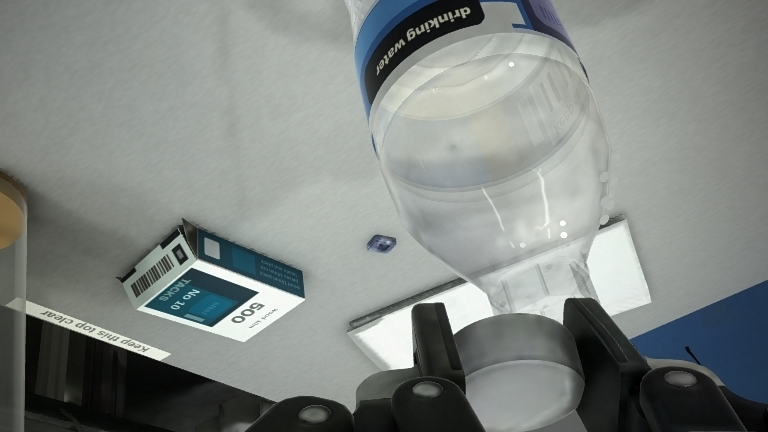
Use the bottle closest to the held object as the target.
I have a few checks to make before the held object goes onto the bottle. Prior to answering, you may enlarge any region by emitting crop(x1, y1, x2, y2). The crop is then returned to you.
crop(330, 22, 740, 432)
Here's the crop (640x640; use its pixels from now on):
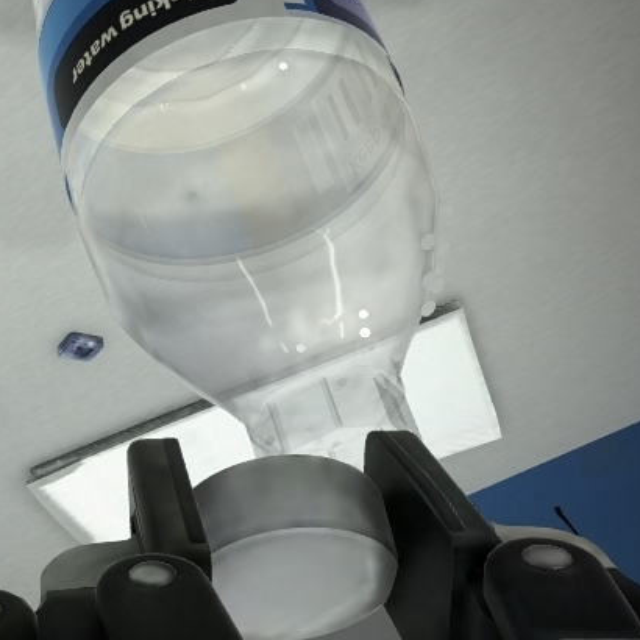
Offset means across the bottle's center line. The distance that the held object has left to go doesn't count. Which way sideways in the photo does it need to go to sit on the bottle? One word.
right
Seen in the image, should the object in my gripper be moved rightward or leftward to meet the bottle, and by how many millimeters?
Rightward, 11 mm
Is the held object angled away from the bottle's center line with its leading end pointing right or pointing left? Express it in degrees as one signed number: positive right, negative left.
5
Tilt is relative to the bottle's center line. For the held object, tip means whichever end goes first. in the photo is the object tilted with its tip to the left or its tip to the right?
right
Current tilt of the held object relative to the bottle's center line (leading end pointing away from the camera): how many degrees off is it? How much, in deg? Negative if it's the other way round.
9
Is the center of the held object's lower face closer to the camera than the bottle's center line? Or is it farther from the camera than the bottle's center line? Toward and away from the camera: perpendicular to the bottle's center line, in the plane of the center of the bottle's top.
Closer
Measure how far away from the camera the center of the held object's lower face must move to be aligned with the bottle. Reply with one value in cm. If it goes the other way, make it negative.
0.9
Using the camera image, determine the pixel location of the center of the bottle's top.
[342, 462]
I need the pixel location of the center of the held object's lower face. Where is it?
[275, 515]
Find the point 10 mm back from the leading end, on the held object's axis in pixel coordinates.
[287, 577]
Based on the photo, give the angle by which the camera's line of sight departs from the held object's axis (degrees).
57 deg
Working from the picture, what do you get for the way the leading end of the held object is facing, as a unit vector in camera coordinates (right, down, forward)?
[-0.05, -0.71, 0.70]
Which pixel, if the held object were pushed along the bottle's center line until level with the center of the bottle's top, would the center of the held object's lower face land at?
[258, 458]
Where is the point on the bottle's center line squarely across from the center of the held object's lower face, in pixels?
[361, 516]
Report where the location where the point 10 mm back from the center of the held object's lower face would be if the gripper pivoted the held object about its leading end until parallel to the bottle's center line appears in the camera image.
[295, 581]
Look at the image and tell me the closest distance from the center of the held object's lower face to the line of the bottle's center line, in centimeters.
1.5 cm
